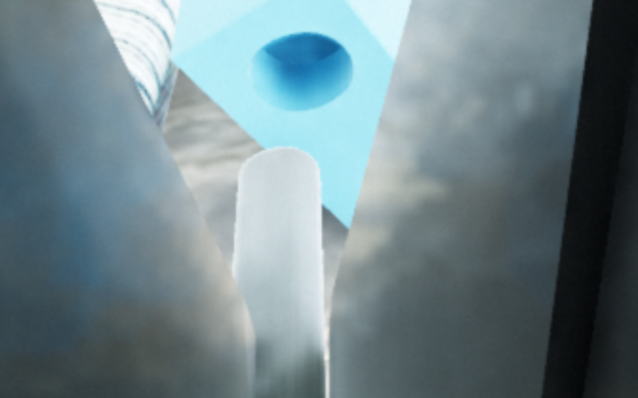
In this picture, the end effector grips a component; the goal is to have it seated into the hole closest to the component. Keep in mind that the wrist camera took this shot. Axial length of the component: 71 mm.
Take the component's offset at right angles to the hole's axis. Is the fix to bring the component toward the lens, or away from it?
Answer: Toward the lens, 0.7 mm.
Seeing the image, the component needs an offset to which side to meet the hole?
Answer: The right
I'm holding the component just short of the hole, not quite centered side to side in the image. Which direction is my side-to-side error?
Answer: Leftward.
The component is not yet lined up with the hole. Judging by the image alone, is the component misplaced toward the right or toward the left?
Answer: Toward the left
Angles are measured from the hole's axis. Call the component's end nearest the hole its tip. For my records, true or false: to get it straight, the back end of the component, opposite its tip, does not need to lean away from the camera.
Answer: True
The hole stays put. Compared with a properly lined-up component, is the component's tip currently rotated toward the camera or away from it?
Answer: The tip is rotated 3° toward the camera.
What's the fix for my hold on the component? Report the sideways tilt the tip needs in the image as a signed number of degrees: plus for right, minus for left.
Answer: 2°
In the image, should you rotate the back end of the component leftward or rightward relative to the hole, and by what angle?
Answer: Leftward, 2°
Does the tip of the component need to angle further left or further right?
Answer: Further right
